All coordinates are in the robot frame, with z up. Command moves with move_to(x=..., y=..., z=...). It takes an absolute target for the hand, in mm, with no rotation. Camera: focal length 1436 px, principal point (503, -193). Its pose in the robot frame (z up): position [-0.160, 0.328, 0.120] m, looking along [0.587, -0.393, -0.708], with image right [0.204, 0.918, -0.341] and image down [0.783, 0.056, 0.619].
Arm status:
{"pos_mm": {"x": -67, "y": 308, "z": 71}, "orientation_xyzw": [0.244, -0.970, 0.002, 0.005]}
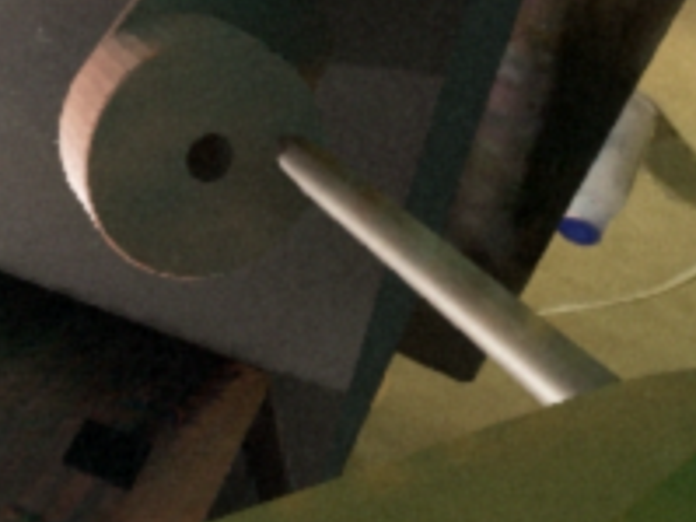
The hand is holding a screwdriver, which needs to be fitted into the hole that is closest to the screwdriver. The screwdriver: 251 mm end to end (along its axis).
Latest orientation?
[0.244, -0.970, 0.002, 0.005]
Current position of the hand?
{"x": -67, "y": 308, "z": 71}
